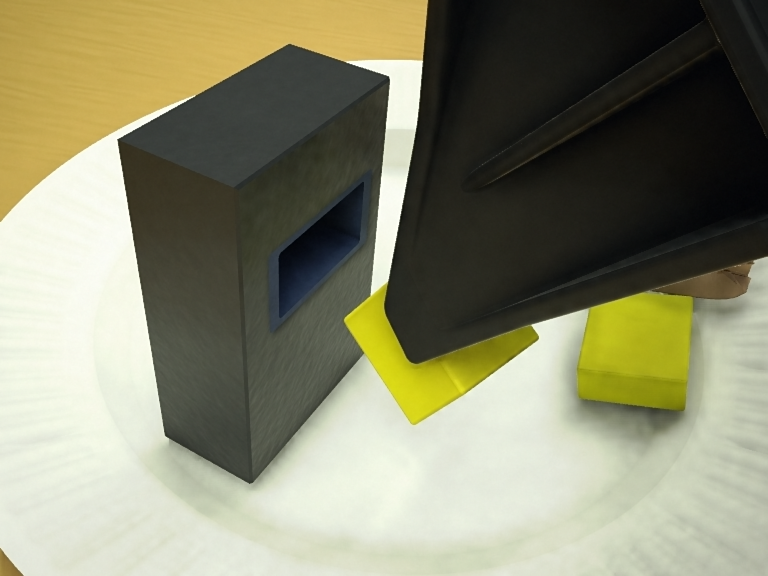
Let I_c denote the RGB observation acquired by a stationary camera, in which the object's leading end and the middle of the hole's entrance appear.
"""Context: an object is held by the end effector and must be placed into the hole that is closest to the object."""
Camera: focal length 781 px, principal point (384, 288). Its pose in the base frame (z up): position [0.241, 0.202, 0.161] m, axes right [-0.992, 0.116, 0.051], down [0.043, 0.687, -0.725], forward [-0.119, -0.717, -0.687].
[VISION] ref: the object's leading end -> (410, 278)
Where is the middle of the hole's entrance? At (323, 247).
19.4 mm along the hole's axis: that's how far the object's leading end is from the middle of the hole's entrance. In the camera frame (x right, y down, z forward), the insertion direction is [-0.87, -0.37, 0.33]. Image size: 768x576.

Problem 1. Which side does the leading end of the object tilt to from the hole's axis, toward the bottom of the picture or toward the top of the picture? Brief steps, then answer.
Leading end at (410, 278)
20 mm back along its center line: (465, 360)
If it were straight, that would be at (499, 316)
The difference has a component of 54.3 px toward the bottom of the picture
At about 5.03 px/mm, that's 54.3 / 5.03 = 10.8 mm
Its rear end leans asin(10.8 / 20) = 33° that way, so its leading end points toward the top of the picture
=> Up
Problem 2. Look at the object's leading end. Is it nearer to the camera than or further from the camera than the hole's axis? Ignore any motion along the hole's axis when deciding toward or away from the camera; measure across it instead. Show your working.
Leading end at (410, 278), hole at (323, 247)
Gap along the axis ≈ 19.4 mm
Pushed straight in, it lands at (330, 245)
Its miss has a component of 5.4 px further from the camera
Scale that way ≈ 1.96 px/mm
Offset = 5.4 / 1.96 = 2.8 mm
=> Further
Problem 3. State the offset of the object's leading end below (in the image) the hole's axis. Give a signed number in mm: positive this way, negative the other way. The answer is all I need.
-1.1
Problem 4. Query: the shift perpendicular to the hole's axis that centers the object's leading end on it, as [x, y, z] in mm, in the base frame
[1.6, 2.2, 1.2]
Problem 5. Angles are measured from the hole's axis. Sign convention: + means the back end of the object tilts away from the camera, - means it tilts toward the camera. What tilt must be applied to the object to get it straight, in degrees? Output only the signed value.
-10
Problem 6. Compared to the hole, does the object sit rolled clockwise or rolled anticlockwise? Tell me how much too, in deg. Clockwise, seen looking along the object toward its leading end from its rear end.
10 degrees clockwise
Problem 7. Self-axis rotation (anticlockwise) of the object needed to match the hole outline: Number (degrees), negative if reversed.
10
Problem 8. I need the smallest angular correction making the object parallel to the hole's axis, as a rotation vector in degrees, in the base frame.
[17, 23, 17]
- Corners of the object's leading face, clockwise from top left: (340, 320), (388, 279), (474, 240), (427, 277)
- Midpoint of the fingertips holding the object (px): (439, 309)
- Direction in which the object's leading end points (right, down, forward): [-0.55, -0.82, 0.13]
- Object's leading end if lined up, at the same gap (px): (404, 282)
